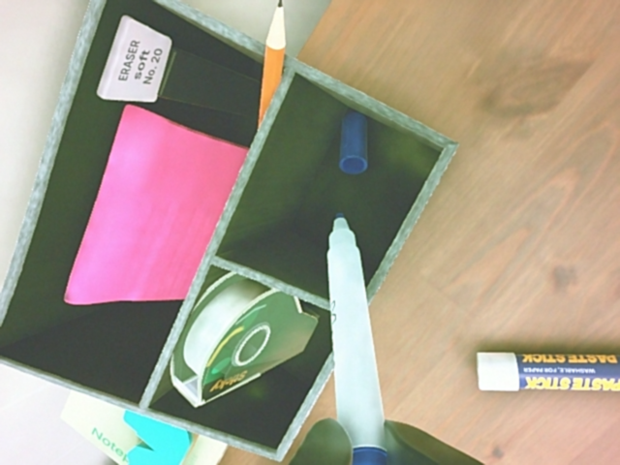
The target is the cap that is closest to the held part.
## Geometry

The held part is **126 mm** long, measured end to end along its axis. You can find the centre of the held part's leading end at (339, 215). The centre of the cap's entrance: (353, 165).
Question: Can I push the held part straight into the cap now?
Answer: Not yet. Swing the held part's rear end 6° left and 18° away from the camera, pivoting on its leading end. Shift the held part 6.0 mm right. Then push it straight in.
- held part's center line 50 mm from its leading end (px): (346, 287)
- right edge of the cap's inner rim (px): (364, 165)
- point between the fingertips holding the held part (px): (360, 441)
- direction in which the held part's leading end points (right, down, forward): [-0.01, -0.64, 0.77]
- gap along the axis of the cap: 32.9 mm
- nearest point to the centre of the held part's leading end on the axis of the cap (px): (351, 215)
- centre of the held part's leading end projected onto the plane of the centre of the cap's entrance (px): (342, 165)
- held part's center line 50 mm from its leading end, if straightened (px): (334, 307)
